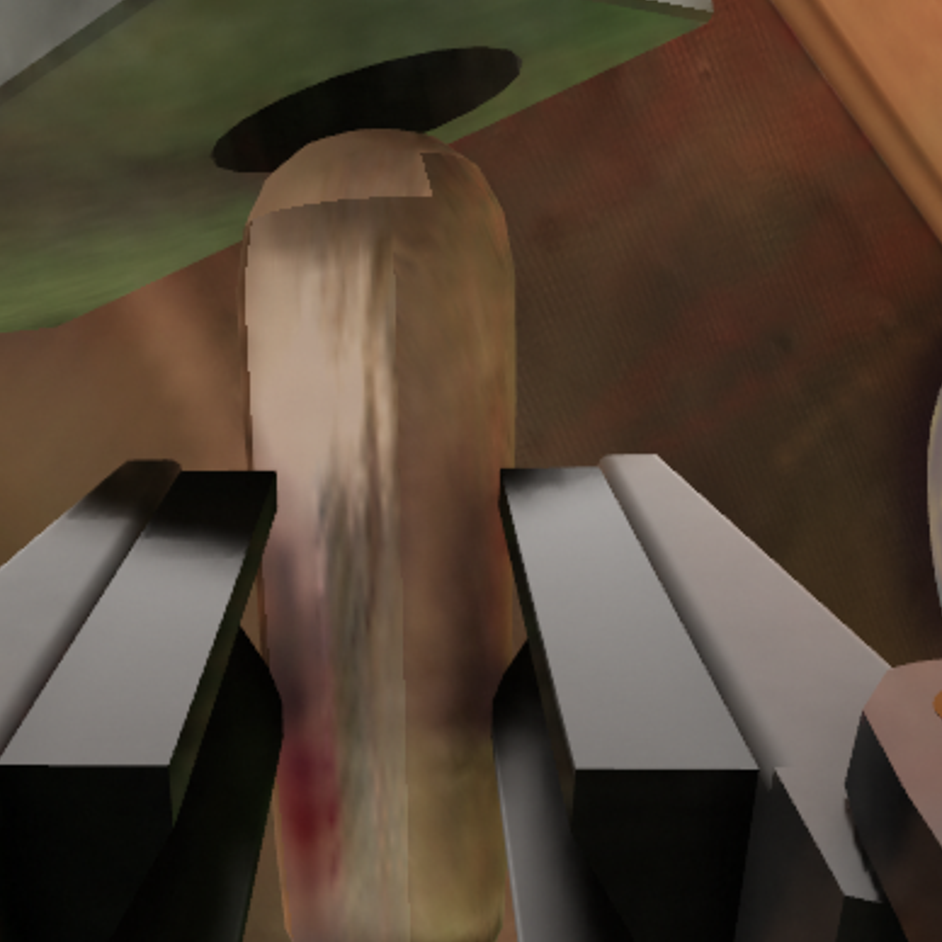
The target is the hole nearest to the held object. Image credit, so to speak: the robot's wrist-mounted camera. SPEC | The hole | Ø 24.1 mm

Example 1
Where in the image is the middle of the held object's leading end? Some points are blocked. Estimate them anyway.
(370, 139)

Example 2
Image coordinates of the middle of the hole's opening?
(364, 115)

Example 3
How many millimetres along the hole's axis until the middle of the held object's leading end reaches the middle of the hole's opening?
1.0 mm

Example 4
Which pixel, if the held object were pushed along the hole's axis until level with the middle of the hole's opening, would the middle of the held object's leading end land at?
(367, 125)

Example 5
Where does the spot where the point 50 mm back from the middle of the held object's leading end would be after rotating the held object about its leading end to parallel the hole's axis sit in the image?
(508, 747)

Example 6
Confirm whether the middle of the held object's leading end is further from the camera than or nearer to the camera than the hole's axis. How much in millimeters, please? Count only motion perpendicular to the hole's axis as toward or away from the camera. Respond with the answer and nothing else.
Further, 3.2 mm

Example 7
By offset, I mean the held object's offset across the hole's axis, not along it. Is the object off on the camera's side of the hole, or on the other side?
the other side

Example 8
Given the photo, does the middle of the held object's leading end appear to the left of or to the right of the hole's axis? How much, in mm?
0.0 mm

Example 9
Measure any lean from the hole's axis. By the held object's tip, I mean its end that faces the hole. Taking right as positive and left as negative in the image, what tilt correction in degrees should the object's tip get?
-12°

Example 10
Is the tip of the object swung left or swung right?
It's swung right.

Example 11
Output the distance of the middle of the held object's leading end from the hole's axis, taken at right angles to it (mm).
3.2 mm
